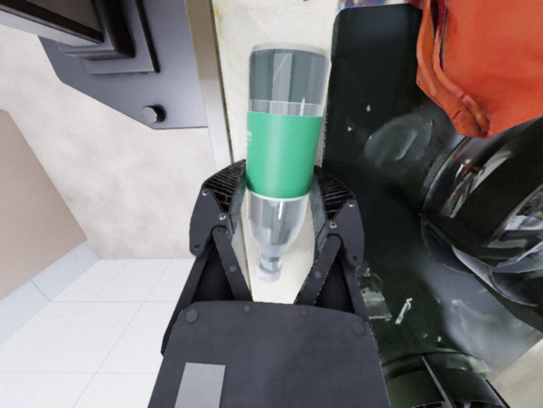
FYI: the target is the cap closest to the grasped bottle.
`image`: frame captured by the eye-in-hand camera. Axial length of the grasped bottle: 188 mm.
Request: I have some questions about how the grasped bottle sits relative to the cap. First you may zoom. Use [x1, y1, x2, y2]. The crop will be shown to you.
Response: [210, 210, 310, 310]
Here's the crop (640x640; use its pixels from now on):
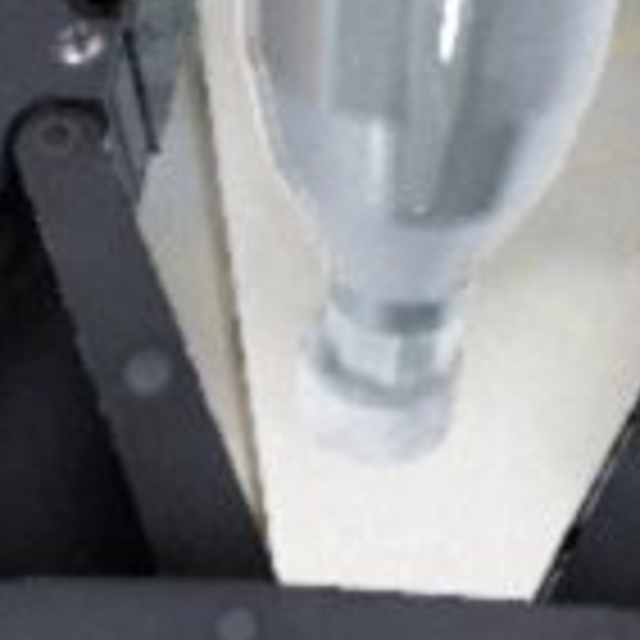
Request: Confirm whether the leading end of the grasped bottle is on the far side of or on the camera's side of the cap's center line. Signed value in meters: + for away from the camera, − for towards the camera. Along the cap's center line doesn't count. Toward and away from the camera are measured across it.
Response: 0.0002
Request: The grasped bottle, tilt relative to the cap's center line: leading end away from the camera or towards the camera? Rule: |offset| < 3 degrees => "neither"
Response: neither
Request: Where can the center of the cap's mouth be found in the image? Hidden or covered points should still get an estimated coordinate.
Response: (382, 345)
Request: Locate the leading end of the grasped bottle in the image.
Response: (393, 334)
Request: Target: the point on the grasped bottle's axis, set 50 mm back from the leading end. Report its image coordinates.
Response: (414, 103)
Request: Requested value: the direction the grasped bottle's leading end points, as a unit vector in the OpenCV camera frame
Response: [-0.07, 0.88, 0.47]
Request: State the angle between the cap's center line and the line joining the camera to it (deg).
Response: 44 degrees
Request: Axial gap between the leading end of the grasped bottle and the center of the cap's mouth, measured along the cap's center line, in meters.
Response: 0.0028 m
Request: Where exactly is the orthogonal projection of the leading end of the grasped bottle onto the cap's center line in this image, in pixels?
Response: (383, 334)
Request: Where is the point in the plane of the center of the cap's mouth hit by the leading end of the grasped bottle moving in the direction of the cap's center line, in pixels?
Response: (392, 345)
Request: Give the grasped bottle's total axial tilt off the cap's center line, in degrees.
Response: 0 degrees
